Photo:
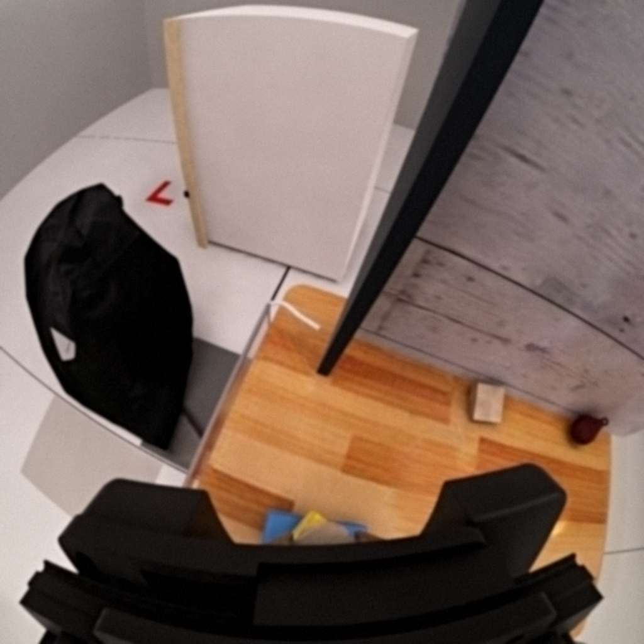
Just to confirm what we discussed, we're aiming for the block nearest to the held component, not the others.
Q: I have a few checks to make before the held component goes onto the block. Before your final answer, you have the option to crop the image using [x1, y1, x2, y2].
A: [260, 480, 400, 620]
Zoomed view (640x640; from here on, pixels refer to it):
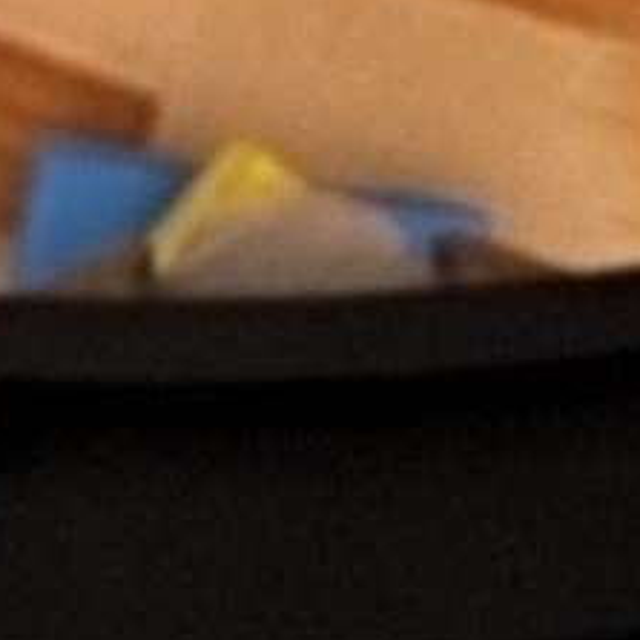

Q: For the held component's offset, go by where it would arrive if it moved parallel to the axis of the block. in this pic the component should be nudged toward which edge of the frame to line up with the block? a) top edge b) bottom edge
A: b

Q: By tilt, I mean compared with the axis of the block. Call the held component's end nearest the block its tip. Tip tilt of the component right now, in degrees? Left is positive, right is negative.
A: -7.0°

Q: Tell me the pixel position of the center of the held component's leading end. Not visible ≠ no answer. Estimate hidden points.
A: (295, 313)

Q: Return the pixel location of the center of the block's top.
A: (287, 327)

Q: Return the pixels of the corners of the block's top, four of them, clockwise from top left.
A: (260, 148), (478, 304), (314, 497), (90, 339)

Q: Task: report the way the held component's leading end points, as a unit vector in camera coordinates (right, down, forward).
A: [0.00, 0.53, 0.85]

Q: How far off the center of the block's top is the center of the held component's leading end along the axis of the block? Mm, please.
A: Hard to tell from nearly end-on: roughly 0 to 16 mm. A side view would settle it.

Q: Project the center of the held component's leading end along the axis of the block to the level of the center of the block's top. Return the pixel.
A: (288, 305)
